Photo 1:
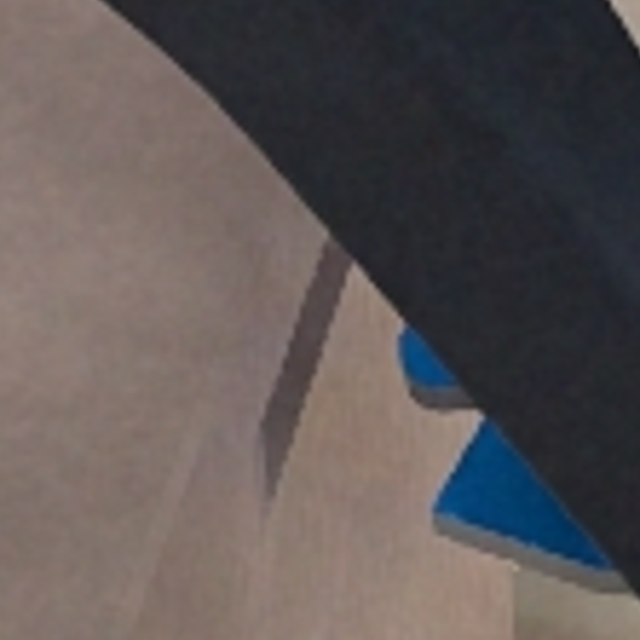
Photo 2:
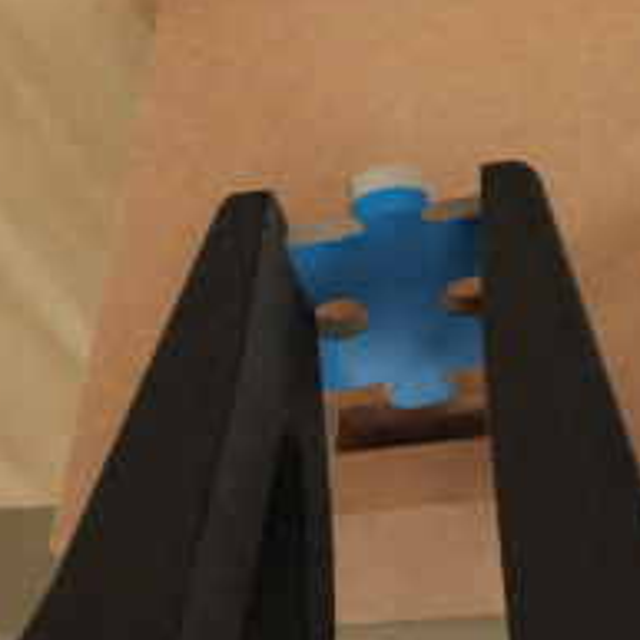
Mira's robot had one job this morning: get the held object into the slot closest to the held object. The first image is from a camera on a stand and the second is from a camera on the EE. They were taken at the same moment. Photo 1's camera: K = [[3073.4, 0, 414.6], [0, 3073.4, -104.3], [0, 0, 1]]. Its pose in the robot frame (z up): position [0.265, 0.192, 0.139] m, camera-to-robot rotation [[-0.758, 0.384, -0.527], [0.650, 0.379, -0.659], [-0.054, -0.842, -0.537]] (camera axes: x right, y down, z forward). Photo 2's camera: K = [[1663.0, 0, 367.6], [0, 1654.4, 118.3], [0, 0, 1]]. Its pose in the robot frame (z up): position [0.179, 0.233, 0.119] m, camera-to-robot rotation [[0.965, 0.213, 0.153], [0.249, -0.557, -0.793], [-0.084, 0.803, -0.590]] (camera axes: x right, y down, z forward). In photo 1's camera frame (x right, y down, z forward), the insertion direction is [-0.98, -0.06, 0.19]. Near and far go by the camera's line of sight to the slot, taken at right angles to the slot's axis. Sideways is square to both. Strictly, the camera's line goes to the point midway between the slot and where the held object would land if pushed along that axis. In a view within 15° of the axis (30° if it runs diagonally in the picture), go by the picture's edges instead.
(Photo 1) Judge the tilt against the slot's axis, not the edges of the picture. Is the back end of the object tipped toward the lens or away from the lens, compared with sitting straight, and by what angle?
Toward the lens, 13°
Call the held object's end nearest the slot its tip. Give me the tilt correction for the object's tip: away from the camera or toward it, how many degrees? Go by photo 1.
Toward the camera, 13°
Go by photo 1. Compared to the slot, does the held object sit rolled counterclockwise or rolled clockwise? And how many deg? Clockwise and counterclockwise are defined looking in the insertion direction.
counterclockwise, 13°
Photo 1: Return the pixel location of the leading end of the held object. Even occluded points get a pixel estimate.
(410, 332)
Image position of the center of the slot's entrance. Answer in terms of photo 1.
(316, 317)
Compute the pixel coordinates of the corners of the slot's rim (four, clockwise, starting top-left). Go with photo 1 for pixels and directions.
(359, 145), (365, 221), (269, 506), (260, 427)
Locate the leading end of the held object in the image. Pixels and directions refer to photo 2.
(420, 397)
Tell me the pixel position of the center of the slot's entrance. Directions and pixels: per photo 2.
(435, 419)
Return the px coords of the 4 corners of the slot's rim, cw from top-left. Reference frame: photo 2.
(339, 409), (538, 384), (537, 431), (335, 453)
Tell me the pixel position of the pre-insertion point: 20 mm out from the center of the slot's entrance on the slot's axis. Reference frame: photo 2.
(332, 298)
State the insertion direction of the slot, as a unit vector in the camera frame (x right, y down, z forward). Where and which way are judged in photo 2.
[0.40, 0.57, 0.72]
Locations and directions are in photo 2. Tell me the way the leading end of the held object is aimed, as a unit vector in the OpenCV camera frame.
[0.10, 0.61, 0.79]
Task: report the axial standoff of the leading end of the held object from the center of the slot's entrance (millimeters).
3.9 mm
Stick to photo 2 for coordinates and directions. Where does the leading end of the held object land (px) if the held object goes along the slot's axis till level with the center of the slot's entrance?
(439, 418)
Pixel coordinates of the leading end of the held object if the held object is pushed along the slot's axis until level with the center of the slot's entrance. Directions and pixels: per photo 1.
(314, 323)
